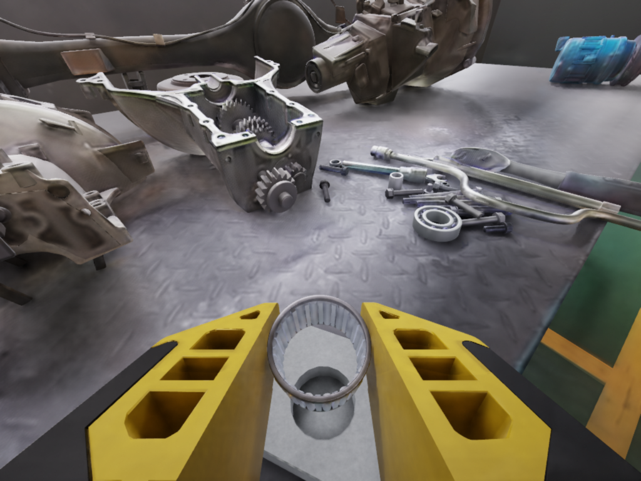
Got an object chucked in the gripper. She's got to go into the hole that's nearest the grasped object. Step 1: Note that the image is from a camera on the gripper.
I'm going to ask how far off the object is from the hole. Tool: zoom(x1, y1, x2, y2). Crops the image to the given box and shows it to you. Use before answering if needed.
zoom(160, 221, 420, 481)
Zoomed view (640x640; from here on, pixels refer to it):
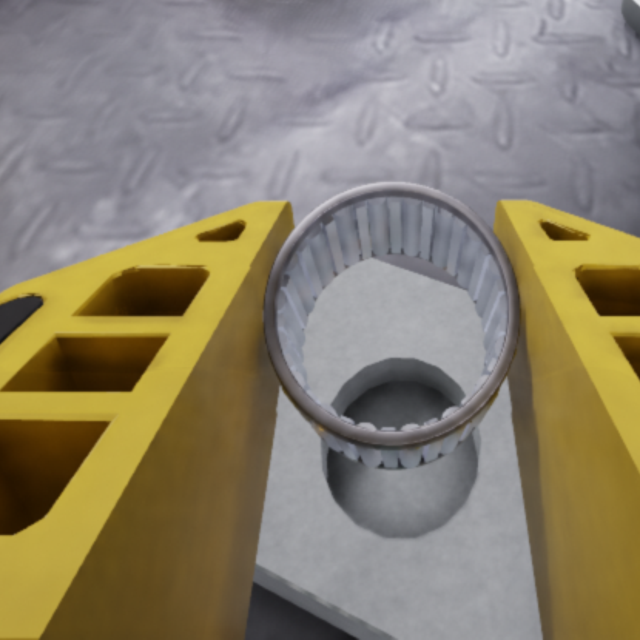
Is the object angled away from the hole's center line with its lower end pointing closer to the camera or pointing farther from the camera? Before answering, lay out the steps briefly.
If it were straight, the object would be seen about 24° from end-on
It's seen about 15° from end-on
Its top leans 24 - 15 = 9° closer to the camera, so its lower end points farther from the camera
So: Farther
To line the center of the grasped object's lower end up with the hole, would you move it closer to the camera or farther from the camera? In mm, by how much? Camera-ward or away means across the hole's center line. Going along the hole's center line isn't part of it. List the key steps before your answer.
Lower end at (394, 346), hole at (400, 439)
Gap along the axis ≈ 63.1 mm
Pushed straight in, it lands at (403, 478)
Its miss has a component of 38.7 px closer to the camera
Scale that way ≈ 5.16 px/mm
Offset = 38.7 / 5.16 = 7.5 mm
So: Farther, 7.5 mm
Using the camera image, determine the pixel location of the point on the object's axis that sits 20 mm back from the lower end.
(391, 302)
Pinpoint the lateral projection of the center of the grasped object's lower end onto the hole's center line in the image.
(390, 299)
